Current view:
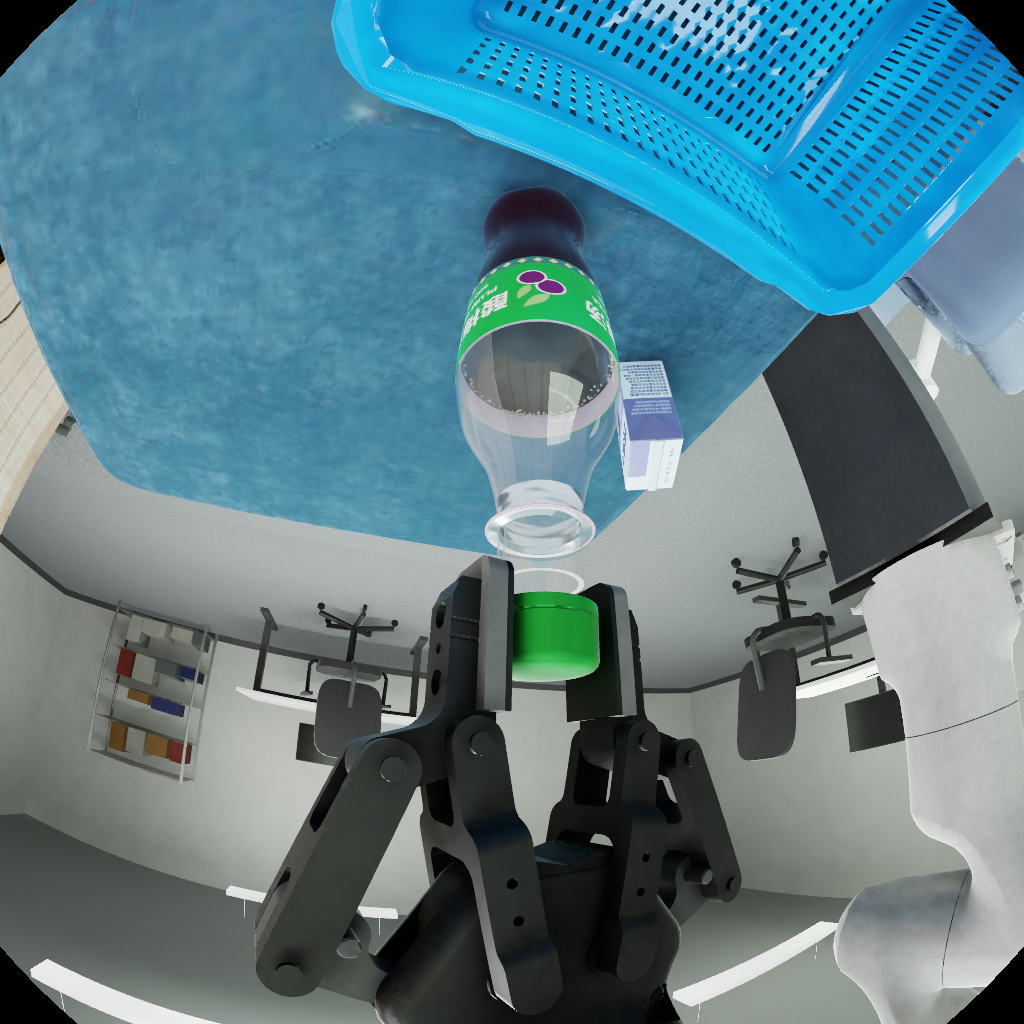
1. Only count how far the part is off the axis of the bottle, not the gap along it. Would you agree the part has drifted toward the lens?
Yes

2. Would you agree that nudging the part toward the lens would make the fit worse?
Yes
